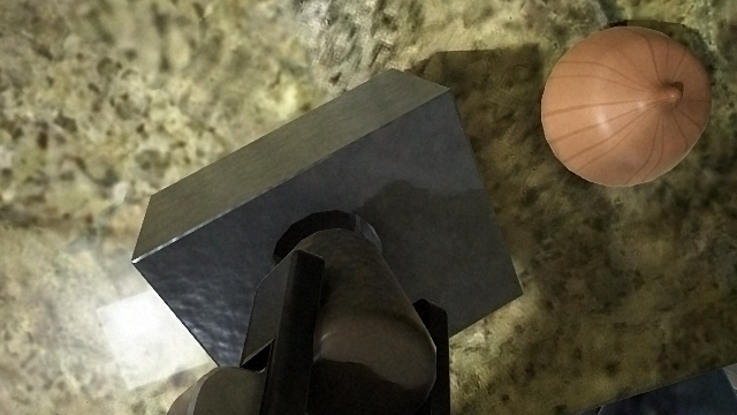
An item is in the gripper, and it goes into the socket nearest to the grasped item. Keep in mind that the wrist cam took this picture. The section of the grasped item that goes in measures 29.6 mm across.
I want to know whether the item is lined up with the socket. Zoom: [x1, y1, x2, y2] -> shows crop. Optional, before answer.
[200, 85, 530, 415]
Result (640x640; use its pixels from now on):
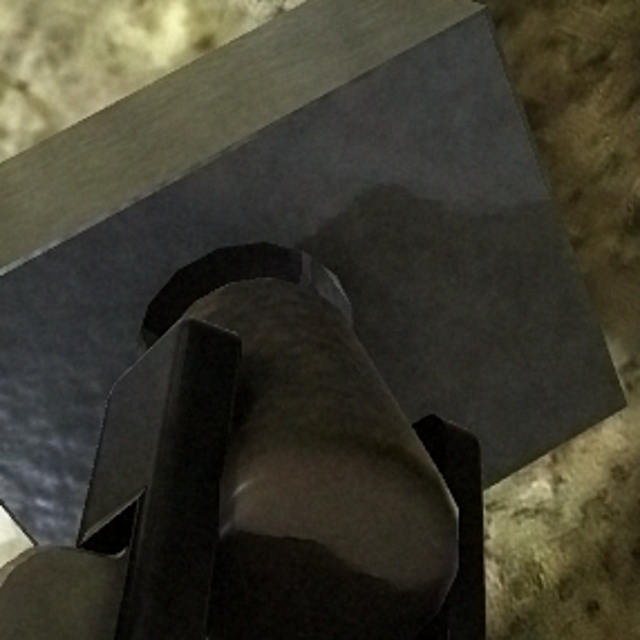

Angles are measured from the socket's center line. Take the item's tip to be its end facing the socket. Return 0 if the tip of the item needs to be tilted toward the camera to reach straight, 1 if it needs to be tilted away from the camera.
0

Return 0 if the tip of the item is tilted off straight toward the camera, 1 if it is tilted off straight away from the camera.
1

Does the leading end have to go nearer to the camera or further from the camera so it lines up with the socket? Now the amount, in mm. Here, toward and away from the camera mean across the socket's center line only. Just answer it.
1.9 mm nearer

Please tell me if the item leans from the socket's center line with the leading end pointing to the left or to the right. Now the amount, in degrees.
2° right
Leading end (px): [254, 361]
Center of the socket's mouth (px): [248, 344]
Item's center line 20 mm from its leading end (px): [281, 434]
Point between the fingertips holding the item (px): [299, 405]
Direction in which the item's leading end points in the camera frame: [-0.24, -0.34, 0.91]
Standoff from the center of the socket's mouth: 1.9 mm
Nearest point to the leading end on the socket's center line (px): [251, 351]
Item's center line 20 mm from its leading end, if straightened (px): [289, 438]
